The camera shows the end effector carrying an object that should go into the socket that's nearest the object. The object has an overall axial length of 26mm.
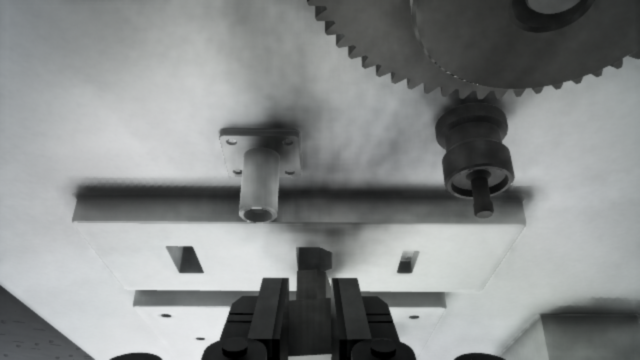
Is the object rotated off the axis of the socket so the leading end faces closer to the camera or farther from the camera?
Farther

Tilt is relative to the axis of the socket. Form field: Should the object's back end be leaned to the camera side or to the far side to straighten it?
The back end should be leaned 5° to the far side.

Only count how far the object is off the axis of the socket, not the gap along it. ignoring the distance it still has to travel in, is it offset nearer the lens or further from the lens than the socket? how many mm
further from the lens, 8.9 mm

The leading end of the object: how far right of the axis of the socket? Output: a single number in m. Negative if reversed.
0.0004

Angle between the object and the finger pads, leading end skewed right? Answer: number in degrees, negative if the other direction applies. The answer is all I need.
0

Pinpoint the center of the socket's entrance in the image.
(314, 261)

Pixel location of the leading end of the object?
(315, 282)

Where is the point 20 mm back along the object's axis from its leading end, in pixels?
(315, 347)

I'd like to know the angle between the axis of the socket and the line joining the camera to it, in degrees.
67°

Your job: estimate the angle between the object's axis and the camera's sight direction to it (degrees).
64°

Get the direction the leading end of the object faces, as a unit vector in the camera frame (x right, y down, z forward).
[0.00, -0.81, 0.59]

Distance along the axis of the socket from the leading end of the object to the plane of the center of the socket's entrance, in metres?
0.0031 m

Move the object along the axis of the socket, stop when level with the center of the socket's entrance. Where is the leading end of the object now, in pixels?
(315, 272)

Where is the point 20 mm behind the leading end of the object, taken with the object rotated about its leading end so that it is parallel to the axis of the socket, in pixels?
(315, 349)
